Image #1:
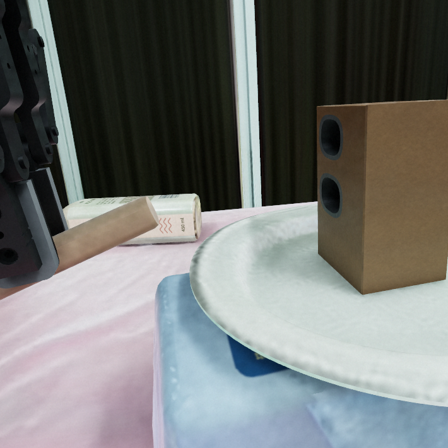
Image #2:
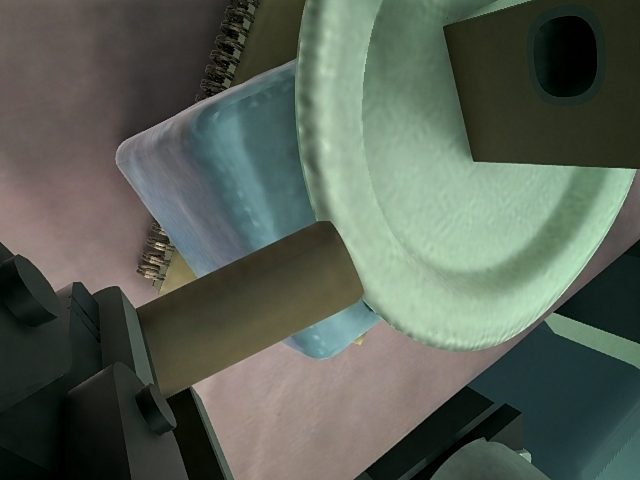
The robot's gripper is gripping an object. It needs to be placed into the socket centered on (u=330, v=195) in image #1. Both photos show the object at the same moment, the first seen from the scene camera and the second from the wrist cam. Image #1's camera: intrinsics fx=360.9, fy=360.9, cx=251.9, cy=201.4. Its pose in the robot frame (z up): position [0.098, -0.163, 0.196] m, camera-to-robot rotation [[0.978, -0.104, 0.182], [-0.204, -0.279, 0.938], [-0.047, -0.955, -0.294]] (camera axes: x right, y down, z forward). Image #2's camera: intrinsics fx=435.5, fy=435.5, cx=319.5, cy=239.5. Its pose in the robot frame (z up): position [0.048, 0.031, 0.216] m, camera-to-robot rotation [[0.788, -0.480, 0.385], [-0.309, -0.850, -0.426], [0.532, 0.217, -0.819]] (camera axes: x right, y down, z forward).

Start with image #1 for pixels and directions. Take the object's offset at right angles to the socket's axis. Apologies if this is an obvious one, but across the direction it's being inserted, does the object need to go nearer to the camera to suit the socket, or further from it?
further
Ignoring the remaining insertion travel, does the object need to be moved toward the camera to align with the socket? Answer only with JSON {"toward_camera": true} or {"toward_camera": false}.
{"toward_camera": false}
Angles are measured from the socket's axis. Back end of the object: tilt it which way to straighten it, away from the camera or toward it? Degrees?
Toward the camera, 4°
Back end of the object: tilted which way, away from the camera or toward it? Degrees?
Away from the camera, 4°
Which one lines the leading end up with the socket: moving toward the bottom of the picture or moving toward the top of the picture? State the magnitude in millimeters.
down, 3 mm
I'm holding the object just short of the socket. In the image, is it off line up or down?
up
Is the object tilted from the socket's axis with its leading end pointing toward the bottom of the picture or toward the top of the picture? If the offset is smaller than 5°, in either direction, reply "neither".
up
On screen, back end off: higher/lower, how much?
Lower, 18°
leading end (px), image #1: (152, 210)
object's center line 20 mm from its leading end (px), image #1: (108, 230)
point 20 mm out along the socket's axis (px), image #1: (293, 199)
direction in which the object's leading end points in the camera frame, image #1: [0.90, -0.42, 0.13]
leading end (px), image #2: (346, 257)
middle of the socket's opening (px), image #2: (563, 58)
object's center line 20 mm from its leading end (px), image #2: (255, 302)
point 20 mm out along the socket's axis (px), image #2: (519, 85)
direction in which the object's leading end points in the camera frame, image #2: [0.90, -0.43, 0.07]
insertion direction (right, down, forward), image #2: [0.78, -0.50, 0.37]
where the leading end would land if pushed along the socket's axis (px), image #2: (587, 92)
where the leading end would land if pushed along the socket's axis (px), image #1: (339, 189)
